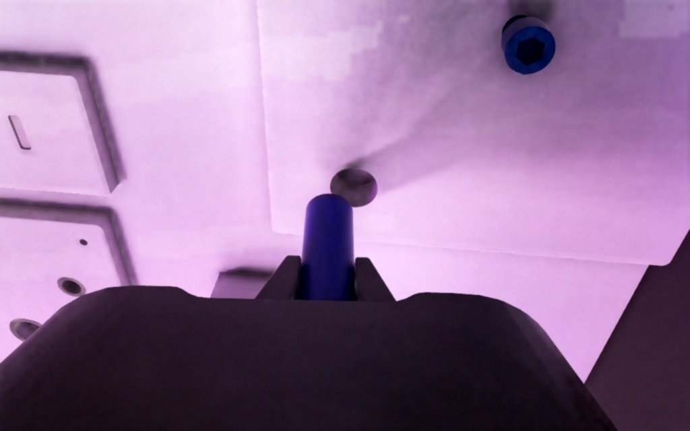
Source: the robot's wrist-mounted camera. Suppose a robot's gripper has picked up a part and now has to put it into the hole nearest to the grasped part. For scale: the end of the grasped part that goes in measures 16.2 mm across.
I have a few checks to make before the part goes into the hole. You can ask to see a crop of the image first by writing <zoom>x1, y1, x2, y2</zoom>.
<zoom>210, 150, 410, 350</zoom>
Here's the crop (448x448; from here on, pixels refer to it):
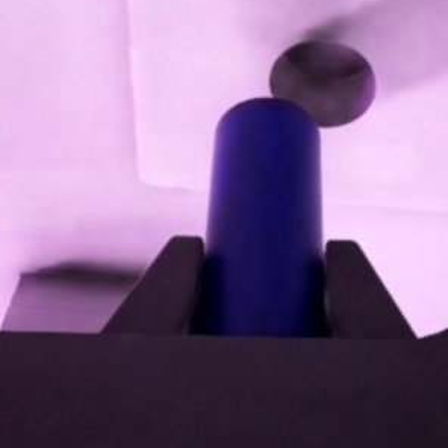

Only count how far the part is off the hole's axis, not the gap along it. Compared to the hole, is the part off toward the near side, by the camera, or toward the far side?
Toward the far side, 2.9 mm.

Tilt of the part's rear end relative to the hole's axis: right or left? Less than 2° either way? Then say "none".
Right

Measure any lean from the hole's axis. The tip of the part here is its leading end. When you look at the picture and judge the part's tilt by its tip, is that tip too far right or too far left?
The tip is too far left.
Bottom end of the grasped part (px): [267, 137]
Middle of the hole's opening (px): [322, 85]
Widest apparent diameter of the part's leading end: 106 px
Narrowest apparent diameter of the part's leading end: 83 px
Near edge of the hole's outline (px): [330, 41]
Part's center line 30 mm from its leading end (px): [261, 277]
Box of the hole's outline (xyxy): [270, 40, 376, 127]
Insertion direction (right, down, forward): [0.09, -0.62, 0.78]
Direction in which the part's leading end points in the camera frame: [0.01, -0.62, 0.79]
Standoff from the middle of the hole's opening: 11.8 mm
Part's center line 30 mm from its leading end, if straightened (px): [241, 276]
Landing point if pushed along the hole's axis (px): [275, 92]
